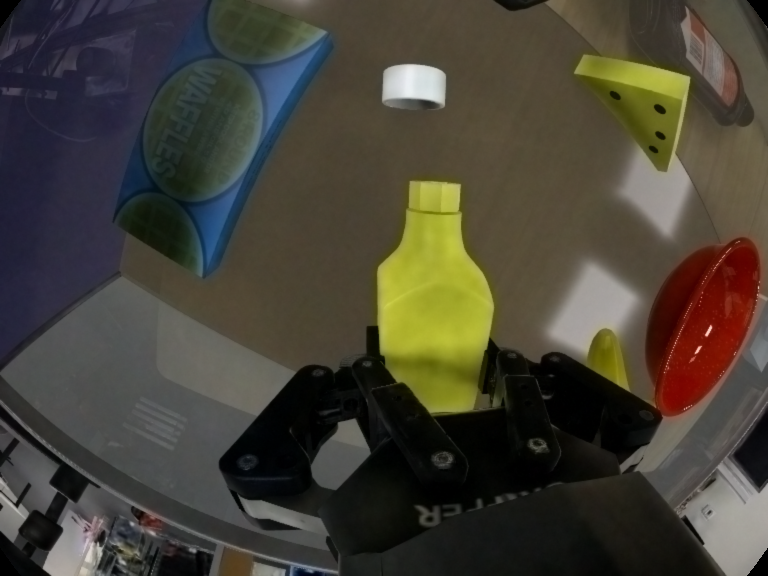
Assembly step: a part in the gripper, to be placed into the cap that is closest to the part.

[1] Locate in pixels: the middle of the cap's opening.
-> (413, 104)

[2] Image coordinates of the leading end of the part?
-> (435, 182)

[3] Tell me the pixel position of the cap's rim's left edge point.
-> (386, 103)

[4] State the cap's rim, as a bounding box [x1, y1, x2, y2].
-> [386, 98, 440, 109]

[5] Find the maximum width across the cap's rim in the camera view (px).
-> 55 px

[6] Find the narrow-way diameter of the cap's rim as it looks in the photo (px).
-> 10 px

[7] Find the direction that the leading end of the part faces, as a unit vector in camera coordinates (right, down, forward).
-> [0.02, -0.93, -0.37]

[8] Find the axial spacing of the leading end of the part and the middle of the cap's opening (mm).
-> 33.6 mm

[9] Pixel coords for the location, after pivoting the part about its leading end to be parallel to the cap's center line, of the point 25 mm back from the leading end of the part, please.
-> (431, 239)

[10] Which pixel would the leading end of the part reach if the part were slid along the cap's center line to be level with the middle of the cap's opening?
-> (439, 103)

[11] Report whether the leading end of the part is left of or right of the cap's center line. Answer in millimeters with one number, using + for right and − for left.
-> 10.7

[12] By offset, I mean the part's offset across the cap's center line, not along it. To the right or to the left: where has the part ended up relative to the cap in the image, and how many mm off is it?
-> To the right, 10.7 mm

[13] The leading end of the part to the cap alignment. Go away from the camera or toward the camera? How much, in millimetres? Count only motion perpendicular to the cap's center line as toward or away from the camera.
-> Can't tell exactly from this view: somewhere between 4.0 mm toward and 6.0 mm away. I'd look again from closer, or from another side.

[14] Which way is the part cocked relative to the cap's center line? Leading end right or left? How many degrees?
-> Left, 0.9°

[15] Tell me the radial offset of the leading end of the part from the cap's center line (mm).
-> 11.6 mm
